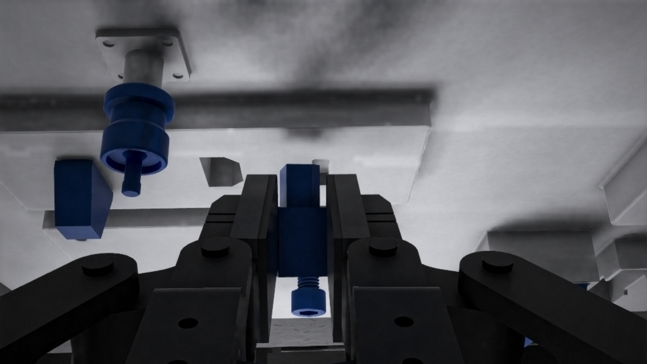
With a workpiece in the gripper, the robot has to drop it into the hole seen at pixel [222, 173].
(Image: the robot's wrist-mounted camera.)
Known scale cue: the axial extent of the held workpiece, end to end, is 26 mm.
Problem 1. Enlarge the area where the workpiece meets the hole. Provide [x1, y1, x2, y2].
[110, 0, 450, 340]
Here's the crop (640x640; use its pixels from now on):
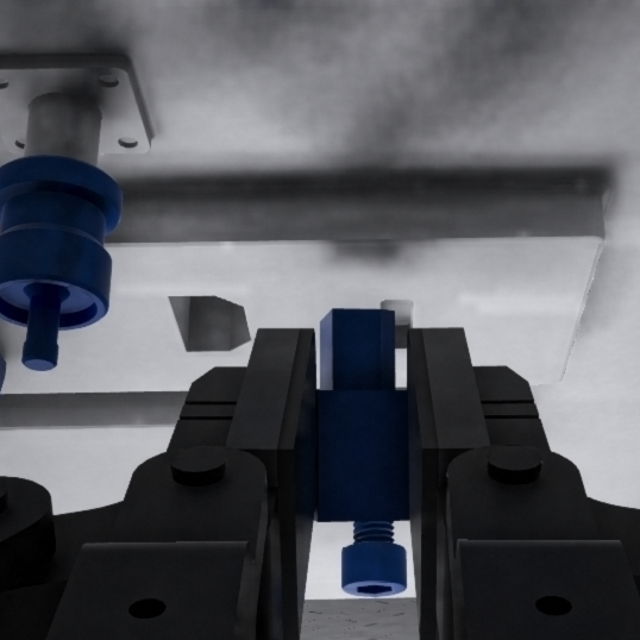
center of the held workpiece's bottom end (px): [356, 315]
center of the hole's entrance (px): [211, 326]
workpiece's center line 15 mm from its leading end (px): [357, 432]
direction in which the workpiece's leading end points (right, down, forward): [-0.01, -1.00, 0.08]
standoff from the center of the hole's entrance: 8.9 mm
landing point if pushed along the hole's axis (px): [356, 255]
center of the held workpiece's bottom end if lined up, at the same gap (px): [208, 382]

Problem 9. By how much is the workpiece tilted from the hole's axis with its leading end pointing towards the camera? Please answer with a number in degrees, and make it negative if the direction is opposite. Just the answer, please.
20

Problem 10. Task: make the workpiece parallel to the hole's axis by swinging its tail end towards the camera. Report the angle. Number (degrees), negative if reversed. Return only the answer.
20

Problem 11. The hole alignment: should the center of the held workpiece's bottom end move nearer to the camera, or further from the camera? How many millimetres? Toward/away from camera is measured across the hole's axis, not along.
further, 22.6 mm

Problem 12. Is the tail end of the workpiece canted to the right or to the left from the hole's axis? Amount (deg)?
right, 1°
